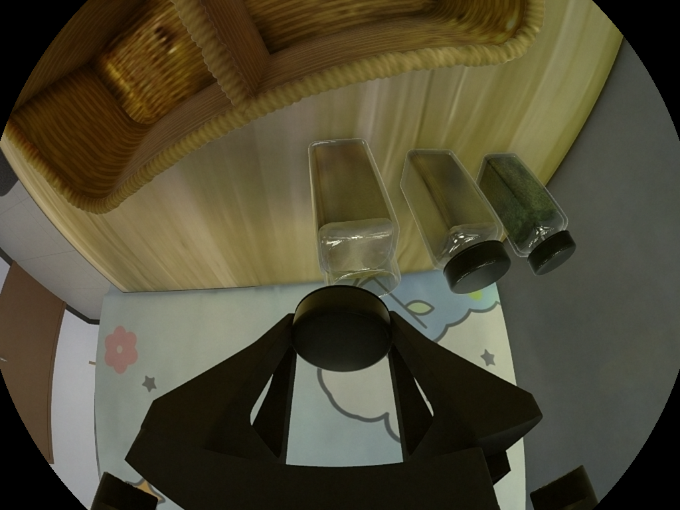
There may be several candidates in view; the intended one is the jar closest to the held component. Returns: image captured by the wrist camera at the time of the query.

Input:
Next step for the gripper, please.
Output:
Tilt the held component's rear end 6.2° right and 28.6° to the far side, pivoting on its leading end. Shift the held component 13.0 mm right and 2.3 mm to the far side. Then guide it straight on.
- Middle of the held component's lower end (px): [342, 323]
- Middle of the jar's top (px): [364, 288]
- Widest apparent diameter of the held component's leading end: 97 px
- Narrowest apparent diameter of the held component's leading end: 68 px
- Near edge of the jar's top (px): [363, 269]
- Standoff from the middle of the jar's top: 16.1 mm
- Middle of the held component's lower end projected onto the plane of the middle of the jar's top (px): [337, 291]
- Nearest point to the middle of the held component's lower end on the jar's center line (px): [370, 319]
